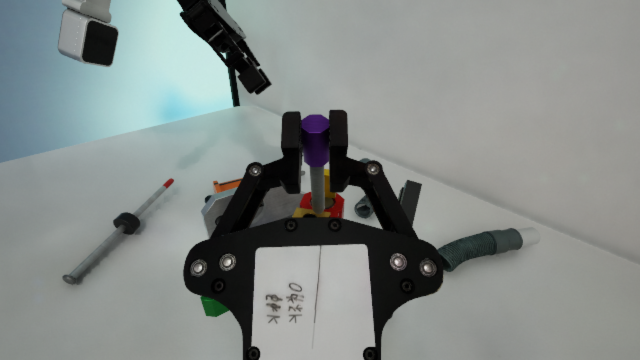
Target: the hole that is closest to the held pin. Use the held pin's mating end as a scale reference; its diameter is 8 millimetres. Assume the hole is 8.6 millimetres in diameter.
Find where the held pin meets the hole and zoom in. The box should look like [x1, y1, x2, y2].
[270, 140, 370, 240]
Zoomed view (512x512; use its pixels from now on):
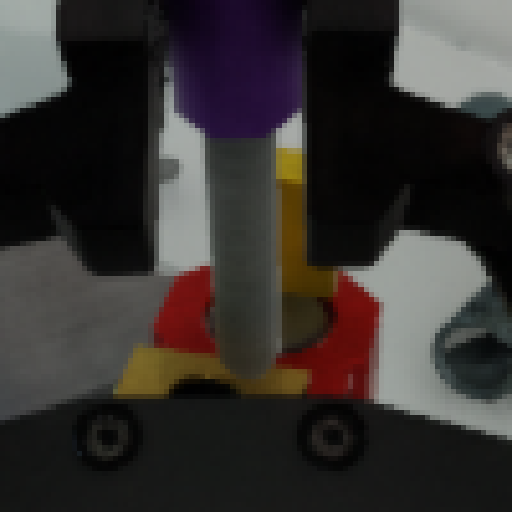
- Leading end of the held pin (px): [249, 364]
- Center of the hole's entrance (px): [205, 399]
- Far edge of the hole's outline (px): [205, 377]
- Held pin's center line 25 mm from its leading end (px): [244, 250]
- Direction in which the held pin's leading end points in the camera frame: [0.02, 0.62, 0.79]
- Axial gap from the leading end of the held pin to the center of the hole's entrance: 0.004 m
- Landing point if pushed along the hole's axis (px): [248, 387]
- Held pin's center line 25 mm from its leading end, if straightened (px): [249, 199]

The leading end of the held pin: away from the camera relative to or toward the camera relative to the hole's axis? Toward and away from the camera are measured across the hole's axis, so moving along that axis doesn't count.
Away

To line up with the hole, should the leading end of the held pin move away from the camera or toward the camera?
Toward

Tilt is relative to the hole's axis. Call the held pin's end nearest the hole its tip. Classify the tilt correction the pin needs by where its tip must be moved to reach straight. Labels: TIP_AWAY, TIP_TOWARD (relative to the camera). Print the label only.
TIP_TOWARD

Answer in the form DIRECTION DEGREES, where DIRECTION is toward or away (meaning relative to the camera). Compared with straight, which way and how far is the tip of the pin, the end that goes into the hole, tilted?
away 20

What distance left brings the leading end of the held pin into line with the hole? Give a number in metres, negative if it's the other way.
0.006

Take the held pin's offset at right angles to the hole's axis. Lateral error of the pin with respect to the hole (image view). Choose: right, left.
Right

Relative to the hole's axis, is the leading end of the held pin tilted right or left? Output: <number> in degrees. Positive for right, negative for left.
2
